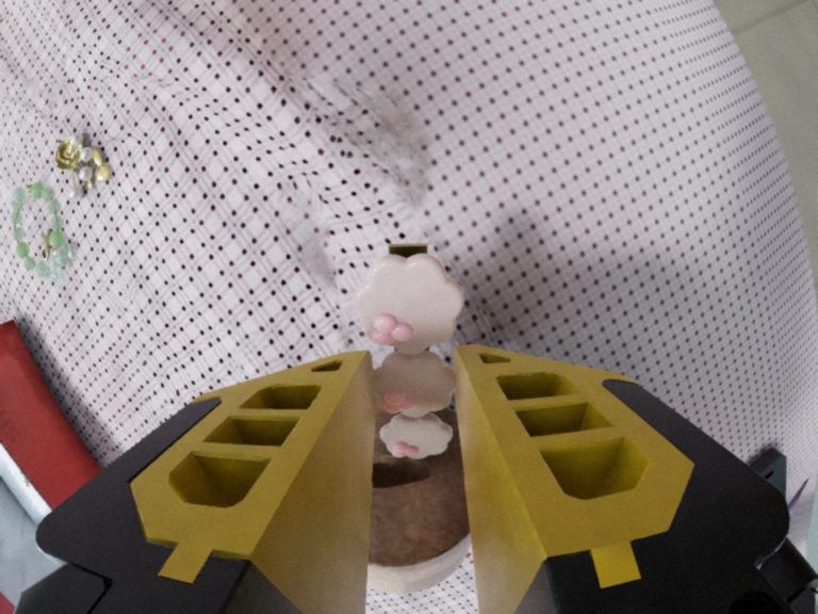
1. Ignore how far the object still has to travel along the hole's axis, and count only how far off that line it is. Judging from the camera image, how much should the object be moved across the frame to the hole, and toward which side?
7.6 mm toward the left

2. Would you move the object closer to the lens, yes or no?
Yes

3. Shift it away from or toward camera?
Toward

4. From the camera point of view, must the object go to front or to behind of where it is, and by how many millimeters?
To front, 2.9 mm
